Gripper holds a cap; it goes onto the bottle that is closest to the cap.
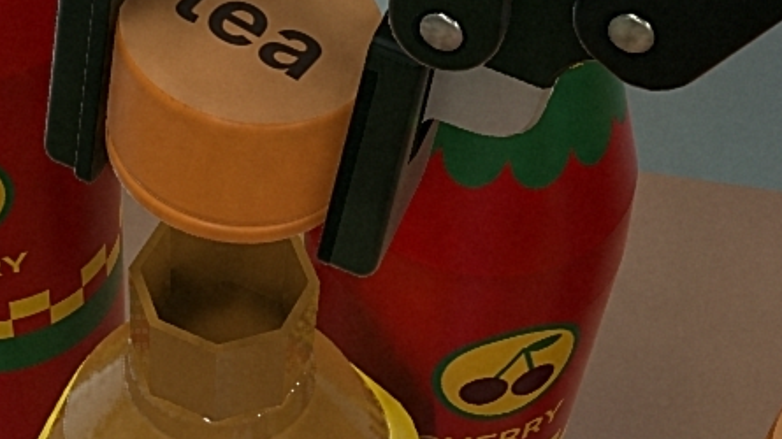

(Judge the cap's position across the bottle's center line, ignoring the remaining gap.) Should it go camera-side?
No.
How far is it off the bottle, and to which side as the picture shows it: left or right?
1 mm to the right
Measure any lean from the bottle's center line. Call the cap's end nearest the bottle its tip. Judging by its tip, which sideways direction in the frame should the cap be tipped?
Right
